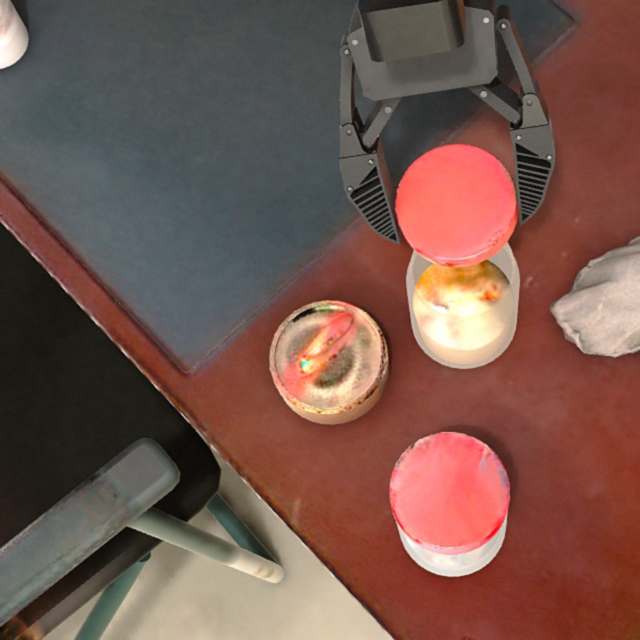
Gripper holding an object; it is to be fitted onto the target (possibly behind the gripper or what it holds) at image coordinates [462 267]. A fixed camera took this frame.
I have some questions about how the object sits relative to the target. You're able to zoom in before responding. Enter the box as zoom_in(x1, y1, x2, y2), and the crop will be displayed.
zoom_in(280, 60, 600, 380)
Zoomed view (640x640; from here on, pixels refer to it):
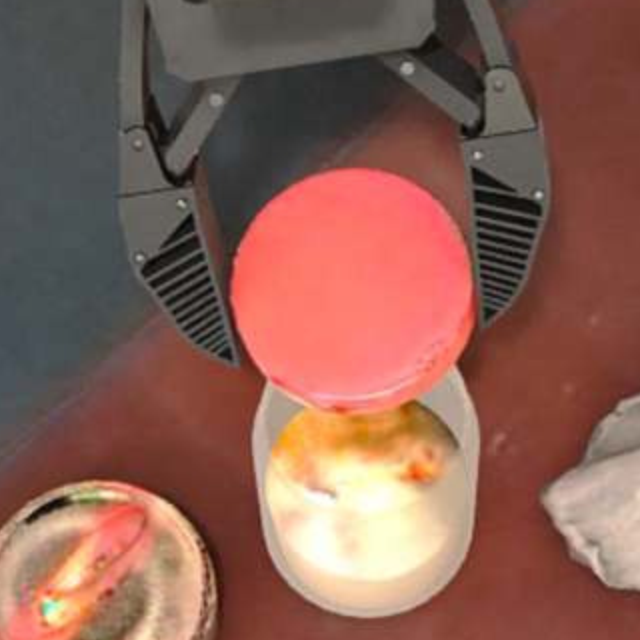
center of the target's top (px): (364, 414)
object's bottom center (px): (356, 297)
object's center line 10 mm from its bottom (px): (352, 288)
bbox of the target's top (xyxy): [260, 317, 469, 513]
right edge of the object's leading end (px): (477, 289)
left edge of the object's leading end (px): (237, 304)
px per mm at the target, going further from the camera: 3.1
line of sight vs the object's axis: 16°
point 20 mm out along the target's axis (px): (363, 391)
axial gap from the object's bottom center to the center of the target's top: 31.6 mm
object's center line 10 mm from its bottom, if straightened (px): (356, 284)
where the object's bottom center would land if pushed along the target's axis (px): (357, 336)

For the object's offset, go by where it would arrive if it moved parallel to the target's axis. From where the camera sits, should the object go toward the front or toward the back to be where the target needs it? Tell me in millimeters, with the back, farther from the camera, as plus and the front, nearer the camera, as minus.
-25.8 mm

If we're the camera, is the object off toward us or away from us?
away from us

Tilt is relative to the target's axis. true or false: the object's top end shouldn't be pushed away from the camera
false

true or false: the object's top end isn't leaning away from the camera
true

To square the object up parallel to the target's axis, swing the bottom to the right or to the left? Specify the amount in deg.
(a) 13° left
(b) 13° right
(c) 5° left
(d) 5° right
c
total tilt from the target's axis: 9°
